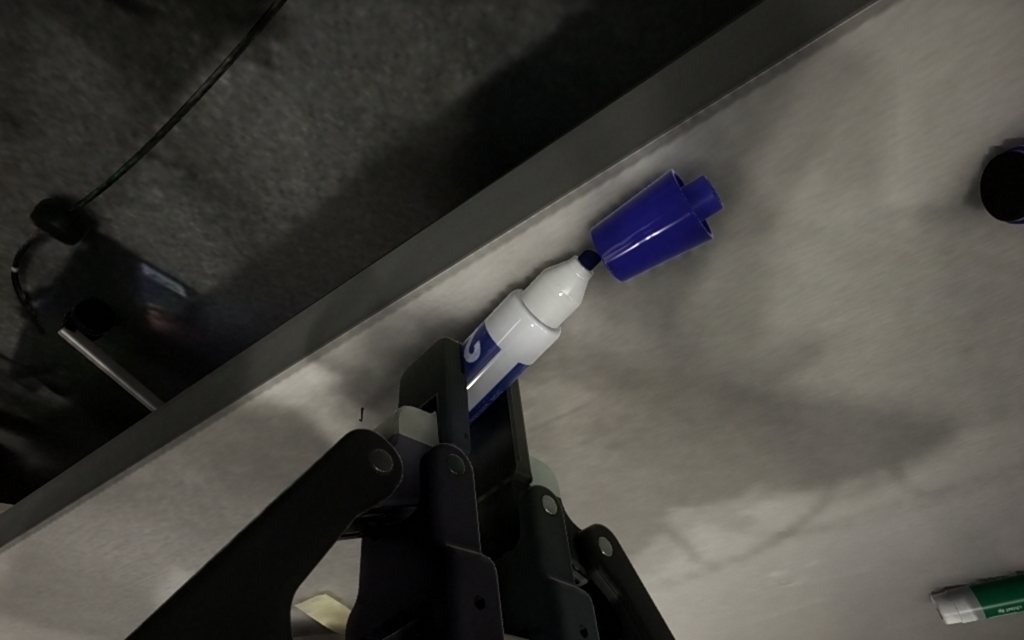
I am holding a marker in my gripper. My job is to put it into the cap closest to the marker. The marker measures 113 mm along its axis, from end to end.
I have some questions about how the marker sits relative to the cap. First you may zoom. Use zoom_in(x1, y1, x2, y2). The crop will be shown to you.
zoom_in(500, 180, 680, 360)
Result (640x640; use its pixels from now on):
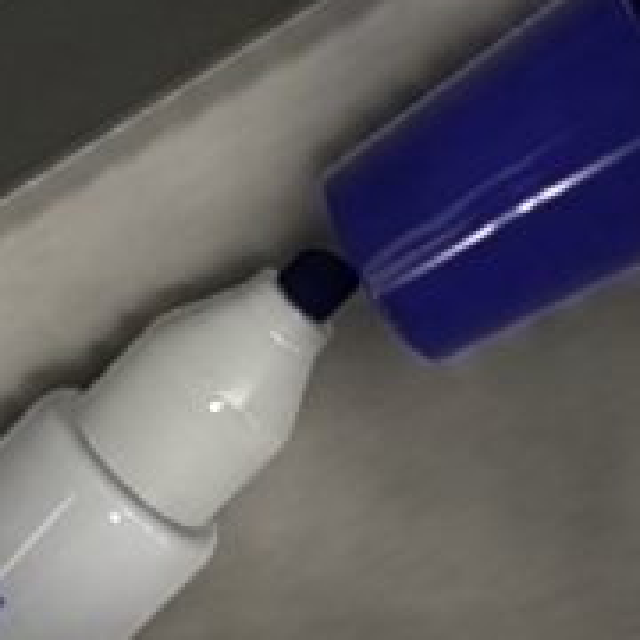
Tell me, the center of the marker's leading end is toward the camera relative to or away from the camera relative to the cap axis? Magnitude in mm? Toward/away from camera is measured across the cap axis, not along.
away, 2.2 mm
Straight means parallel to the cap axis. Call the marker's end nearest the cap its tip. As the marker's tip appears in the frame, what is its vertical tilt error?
Tip tilted up
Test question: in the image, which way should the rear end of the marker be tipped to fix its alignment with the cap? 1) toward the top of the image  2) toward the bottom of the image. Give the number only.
1
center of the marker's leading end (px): (347, 258)
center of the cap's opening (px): (384, 266)
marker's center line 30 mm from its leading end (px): (66, 544)
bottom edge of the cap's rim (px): (435, 350)
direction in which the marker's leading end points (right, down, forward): [0.66, -0.68, -0.33]
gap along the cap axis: 2.5 mm
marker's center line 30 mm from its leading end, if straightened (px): (18, 460)
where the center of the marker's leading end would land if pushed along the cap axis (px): (377, 240)
